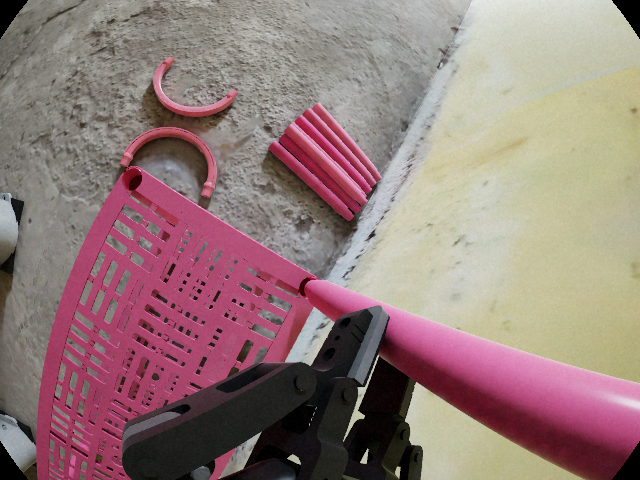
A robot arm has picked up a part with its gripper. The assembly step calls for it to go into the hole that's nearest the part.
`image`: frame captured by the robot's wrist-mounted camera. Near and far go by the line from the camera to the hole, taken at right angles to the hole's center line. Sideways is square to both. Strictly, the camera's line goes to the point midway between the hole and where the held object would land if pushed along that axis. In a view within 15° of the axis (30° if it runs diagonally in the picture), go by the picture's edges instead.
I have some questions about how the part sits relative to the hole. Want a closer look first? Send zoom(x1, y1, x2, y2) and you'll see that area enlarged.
zoom(280, 230, 380, 330)
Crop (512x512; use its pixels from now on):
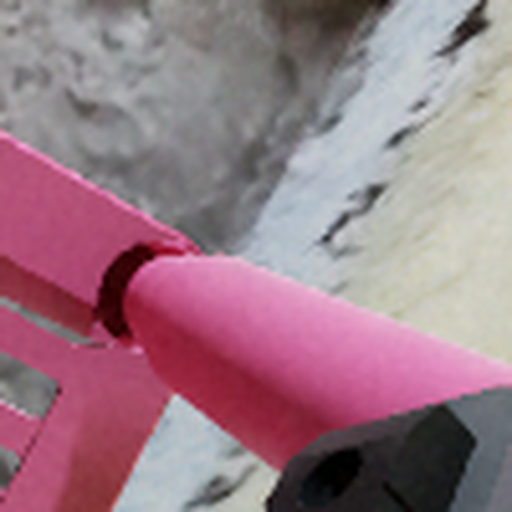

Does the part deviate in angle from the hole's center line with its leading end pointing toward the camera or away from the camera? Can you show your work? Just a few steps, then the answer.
If it were straight, the part would be seen about 21° from end-on
It's seen about 19° from end-on
Its tail end leans 21 - 19 = 2° toward the camera, so its leading end points away from the camera
Answer: Away

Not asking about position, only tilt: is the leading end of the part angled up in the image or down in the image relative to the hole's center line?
Up
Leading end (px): (171, 303)
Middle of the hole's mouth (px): (152, 297)
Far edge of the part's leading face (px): (215, 318)
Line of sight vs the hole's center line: 20°
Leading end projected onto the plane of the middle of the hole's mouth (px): (155, 298)
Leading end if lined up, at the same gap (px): (168, 303)
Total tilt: 5°
